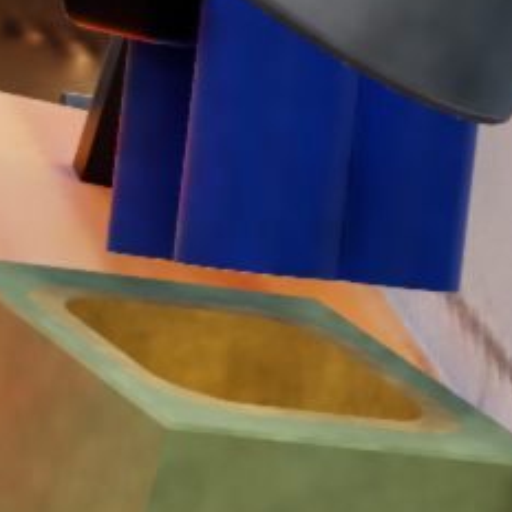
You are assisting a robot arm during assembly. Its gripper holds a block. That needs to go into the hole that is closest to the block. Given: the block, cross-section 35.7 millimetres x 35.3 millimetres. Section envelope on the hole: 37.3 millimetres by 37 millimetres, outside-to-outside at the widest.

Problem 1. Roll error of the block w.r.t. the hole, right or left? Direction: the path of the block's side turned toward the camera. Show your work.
Across its leading end, its midline runs from (148, 259) to (412, 285)
Matched to the hole, that would run from (153, 260) to (407, 284)
So it's rolled about 4° left
Final answer: Left
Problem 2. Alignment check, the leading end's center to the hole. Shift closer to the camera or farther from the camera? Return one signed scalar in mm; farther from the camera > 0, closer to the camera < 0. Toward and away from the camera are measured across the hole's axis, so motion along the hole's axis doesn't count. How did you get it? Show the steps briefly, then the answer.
Leading end at (282, 272), hole at (244, 358)
Gap along the axis ≈ 11.6 mm
Pushed straight in, it lands at (256, 364)
Its miss has a component of 3.1 px closer to the camera
Scale that way ≈ 2.02 px/mm
Offset = 3.1 / 2.02 = 1.5 mm
Final answer: 1.5
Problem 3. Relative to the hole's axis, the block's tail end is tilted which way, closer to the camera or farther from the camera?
Farther
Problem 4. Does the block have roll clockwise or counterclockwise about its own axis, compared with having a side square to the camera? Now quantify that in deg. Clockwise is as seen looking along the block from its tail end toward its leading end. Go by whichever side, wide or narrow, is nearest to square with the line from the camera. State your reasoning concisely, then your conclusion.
Across its leading end, its midline runs from (148, 259) to (412, 285)
Square to the camera, that would run from (132, 255) to (431, 289)
So it's rolled about 28° counterclockwise
Final answer: Counterclockwise, 28°
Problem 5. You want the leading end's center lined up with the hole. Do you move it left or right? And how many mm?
Left, 1.6 mm
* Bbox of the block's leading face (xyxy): [81, 248, 486, 297]
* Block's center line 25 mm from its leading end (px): (306, 60)
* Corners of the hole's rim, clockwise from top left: (39, 290), (300, 321), (451, 426), (183, 397)
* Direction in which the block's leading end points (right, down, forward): [-0.11, 0.99, 0.04]
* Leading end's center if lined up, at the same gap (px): (269, 266)
